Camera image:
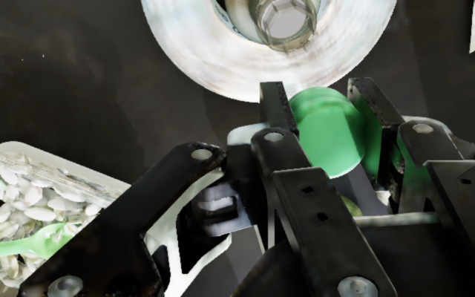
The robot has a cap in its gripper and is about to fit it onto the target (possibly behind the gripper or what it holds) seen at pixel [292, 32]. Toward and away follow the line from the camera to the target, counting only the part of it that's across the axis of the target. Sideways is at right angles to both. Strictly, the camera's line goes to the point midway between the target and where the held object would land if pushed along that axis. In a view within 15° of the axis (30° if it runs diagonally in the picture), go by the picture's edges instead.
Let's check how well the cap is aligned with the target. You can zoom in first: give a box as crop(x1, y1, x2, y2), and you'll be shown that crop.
crop(190, 0, 420, 230)
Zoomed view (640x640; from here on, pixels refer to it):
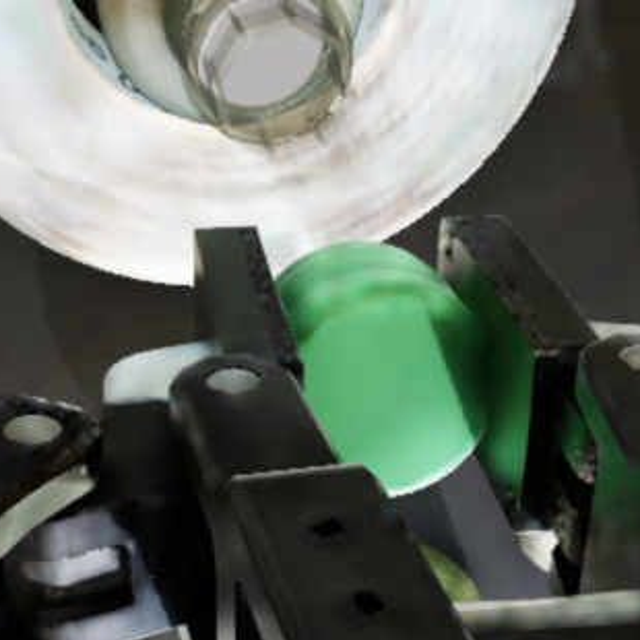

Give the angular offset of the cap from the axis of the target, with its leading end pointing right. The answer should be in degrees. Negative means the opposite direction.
-3.2

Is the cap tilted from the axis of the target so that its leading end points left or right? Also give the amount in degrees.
Left, 3.2 deg

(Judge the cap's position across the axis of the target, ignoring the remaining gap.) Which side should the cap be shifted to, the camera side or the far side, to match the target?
The camera side, 19.4 mm.

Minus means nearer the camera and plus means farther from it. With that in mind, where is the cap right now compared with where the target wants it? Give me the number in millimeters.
+19.4 mm

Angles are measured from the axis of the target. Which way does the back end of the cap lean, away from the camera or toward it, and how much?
Toward the camera, 5.7 degrees.

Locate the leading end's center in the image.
[351, 342]

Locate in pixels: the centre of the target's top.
[284, 91]

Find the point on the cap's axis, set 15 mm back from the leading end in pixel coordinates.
[378, 384]

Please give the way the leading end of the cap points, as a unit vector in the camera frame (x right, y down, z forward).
[-0.05, -0.36, 0.93]

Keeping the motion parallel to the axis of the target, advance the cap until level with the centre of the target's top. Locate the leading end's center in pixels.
[301, 229]
